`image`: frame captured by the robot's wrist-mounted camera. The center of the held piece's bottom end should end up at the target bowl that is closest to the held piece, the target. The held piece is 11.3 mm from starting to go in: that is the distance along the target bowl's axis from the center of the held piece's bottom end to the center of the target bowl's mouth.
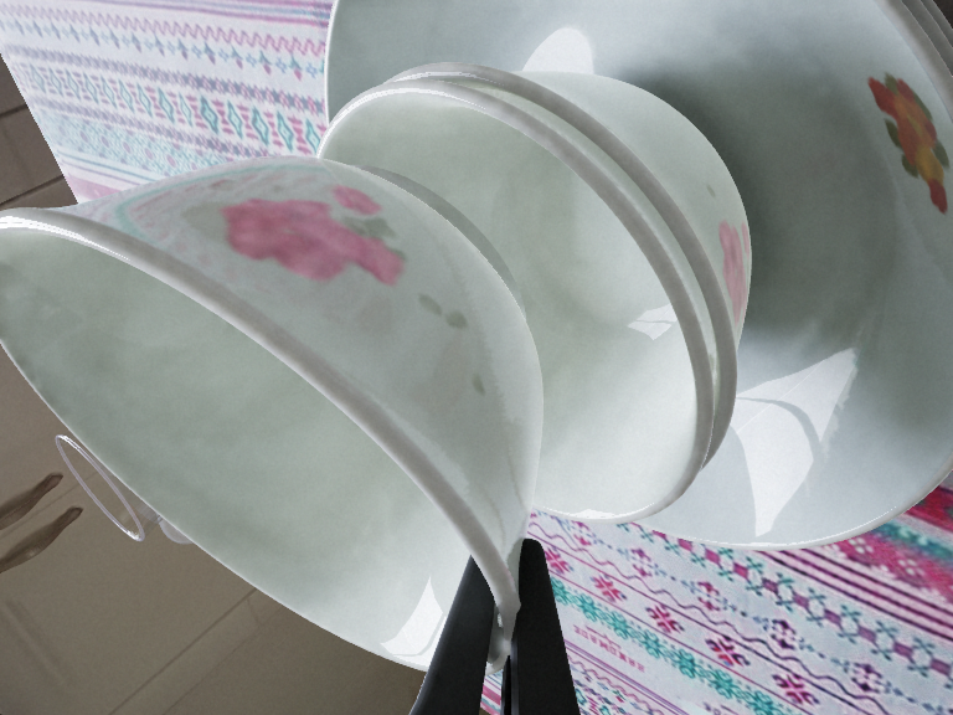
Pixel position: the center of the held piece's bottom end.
(408, 279)
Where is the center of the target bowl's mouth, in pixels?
(481, 327)
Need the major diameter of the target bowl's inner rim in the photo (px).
484 px
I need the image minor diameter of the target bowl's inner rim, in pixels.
278 px
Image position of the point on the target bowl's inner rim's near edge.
(625, 229)
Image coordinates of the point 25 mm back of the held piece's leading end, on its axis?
(334, 364)
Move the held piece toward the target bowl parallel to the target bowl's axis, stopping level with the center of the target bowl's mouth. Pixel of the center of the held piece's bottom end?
(445, 252)
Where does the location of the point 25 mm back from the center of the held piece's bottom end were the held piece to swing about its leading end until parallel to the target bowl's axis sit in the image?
(316, 347)
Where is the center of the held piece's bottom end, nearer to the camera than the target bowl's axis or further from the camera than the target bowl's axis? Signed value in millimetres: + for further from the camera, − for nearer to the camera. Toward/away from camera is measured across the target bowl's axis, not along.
-7
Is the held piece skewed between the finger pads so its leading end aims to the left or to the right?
right
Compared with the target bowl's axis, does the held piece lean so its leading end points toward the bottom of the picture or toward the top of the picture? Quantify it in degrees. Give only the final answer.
up, 10.8°
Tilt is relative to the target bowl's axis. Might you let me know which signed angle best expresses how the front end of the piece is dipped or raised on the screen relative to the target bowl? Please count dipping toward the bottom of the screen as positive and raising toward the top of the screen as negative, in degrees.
-10.8°
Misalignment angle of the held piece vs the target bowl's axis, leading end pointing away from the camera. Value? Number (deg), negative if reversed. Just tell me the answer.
1.2
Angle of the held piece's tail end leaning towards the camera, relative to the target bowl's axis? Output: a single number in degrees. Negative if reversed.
1.2
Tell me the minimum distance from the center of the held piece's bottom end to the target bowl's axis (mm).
18 mm
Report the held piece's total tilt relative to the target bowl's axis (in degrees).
10.8°
